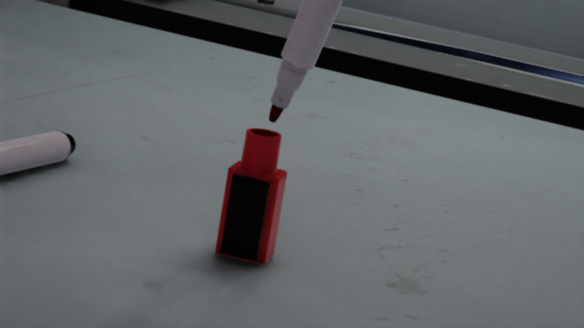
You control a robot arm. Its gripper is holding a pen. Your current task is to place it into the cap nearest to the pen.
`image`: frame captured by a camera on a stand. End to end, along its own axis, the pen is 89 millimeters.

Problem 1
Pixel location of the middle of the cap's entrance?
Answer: [264, 132]
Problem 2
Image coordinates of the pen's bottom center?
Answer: [271, 121]
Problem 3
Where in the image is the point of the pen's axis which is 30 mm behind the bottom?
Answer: [314, 20]
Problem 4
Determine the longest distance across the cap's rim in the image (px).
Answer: 29 px
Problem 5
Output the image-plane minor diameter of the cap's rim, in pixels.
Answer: 6 px
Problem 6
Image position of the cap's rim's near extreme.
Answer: [263, 136]
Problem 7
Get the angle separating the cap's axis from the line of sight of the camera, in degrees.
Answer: 77 degrees
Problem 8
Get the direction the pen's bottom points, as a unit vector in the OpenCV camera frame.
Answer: [-0.36, 0.84, 0.41]
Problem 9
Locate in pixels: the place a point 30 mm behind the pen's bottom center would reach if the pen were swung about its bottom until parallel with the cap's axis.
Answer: [290, 7]
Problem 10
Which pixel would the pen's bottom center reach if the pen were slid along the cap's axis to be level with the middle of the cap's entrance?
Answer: [270, 130]
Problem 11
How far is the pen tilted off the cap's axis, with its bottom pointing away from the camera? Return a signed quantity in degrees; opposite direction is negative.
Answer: +11
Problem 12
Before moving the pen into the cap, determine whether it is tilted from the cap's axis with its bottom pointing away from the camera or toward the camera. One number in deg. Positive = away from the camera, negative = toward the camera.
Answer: +11
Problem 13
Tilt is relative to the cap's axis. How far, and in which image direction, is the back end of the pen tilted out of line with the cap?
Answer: 12° to the right
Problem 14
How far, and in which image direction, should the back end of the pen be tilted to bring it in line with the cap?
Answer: 12° to the left
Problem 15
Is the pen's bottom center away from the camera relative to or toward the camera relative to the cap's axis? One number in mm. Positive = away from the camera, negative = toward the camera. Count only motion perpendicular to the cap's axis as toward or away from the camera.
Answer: +4.3
